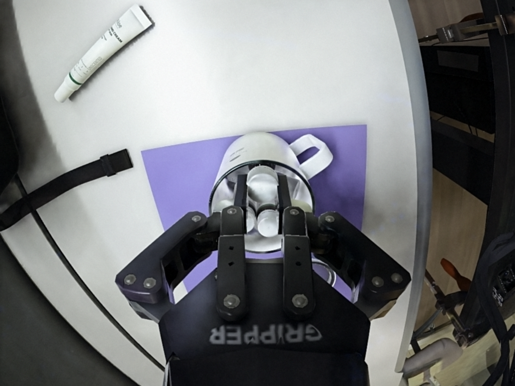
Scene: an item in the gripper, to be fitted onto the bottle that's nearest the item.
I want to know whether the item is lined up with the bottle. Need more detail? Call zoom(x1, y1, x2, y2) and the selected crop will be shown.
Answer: zoom(230, 130, 330, 230)
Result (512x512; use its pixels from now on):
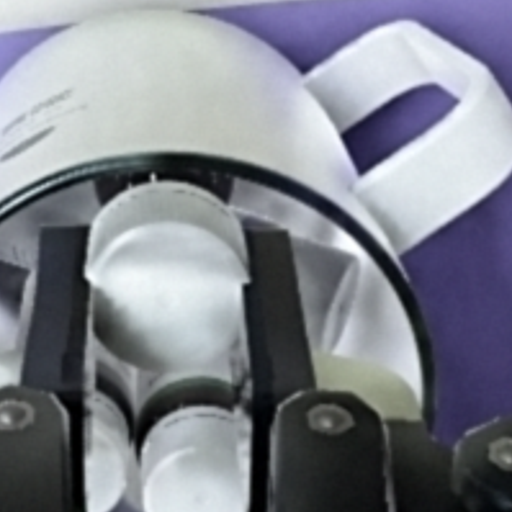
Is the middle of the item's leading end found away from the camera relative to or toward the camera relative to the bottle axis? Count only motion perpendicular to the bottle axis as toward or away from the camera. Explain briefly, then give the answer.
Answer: Leading end at [165, 256], bottle at [166, 196]
Gap along the axis ≈ 35.5 mm
Pushed straight on, it lands at [159, 169]
Its miss has a component of 27.4 px toward the camera
Scale that way ≈ 5.97 px/mm
Offset = 27.4 / 5.97 = 4.6 mm
Answer: Toward
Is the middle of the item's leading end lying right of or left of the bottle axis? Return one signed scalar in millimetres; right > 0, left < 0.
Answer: -0.7
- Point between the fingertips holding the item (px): [164, 289]
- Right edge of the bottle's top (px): [217, 192]
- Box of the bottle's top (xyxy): [115, 148, 216, 243]
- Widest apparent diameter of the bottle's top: 102 px
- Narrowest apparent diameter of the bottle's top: 94 px
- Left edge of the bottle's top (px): [115, 200]
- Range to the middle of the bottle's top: 21.2 cm
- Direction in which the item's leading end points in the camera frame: [0.00, -0.44, 0.90]
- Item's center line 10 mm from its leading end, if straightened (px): [168, 287]
